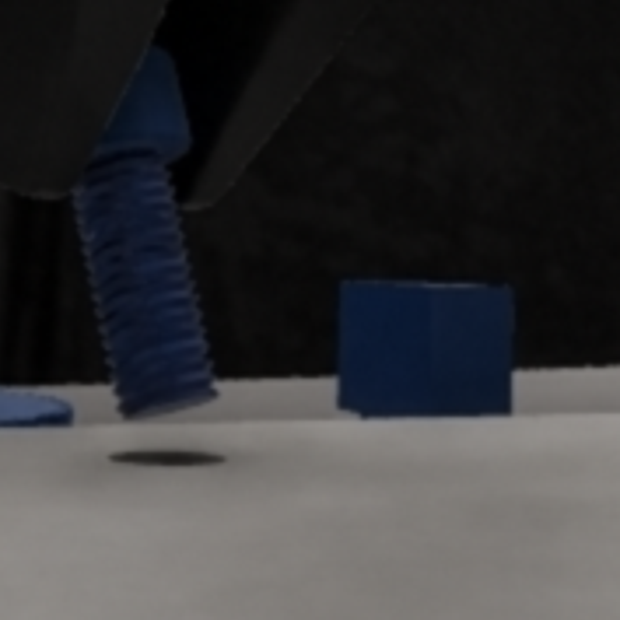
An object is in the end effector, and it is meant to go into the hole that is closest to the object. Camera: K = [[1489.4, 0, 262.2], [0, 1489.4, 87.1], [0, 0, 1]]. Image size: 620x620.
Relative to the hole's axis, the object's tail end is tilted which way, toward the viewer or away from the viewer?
away
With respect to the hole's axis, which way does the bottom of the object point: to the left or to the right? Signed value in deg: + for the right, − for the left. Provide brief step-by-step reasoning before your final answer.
Bottom at (169, 408)
20 mm back along its center line: (117, 165)
If it were straight, that would be at (177, 151)
The difference has a component of 60.6 px to the left
At about 12.49 px/mm, that's 60.6 / 12.49 = 4.9 mm
Its tail end leans asin(4.9 / 20) = 14° that way, so its bottom points to the right
=> 14
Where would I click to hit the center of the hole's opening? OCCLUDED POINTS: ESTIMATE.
(167, 457)
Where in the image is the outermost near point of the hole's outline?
(167, 465)
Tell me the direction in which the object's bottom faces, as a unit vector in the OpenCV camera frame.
[0.23, 0.93, -0.29]
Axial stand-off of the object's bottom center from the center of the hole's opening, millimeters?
3.6 mm
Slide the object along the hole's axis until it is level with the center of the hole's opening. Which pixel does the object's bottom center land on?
(168, 456)
